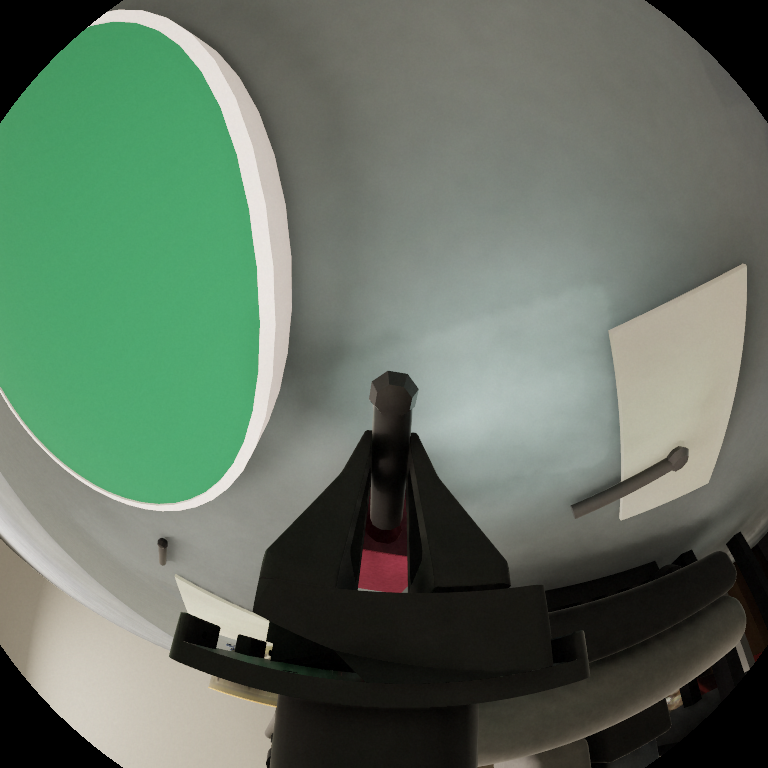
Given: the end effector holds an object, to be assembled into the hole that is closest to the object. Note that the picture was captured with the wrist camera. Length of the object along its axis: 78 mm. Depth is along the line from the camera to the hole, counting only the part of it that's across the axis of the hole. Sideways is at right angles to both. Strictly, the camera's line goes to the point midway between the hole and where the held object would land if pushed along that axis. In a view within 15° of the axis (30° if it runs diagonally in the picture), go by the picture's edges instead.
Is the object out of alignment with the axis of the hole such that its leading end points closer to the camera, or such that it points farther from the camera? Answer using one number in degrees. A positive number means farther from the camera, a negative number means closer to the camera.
-3.4

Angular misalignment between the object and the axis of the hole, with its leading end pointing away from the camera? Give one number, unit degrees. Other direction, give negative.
-3.4

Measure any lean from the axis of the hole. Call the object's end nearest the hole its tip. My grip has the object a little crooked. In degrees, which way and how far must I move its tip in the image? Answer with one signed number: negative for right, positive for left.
16.4°

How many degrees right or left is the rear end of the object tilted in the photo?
16.4° left.
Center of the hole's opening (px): (383, 527)
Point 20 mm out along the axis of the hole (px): (395, 505)

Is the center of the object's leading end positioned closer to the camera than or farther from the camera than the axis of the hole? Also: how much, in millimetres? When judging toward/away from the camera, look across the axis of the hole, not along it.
Closer, 1 mm
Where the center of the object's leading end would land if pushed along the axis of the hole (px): (381, 527)
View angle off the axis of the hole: 36.6 degrees
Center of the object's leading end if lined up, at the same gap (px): (387, 518)
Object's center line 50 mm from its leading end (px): (392, 434)
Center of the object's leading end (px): (386, 518)
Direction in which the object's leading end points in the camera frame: [-0.05, 0.93, 0.37]
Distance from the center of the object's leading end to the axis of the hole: 1 mm
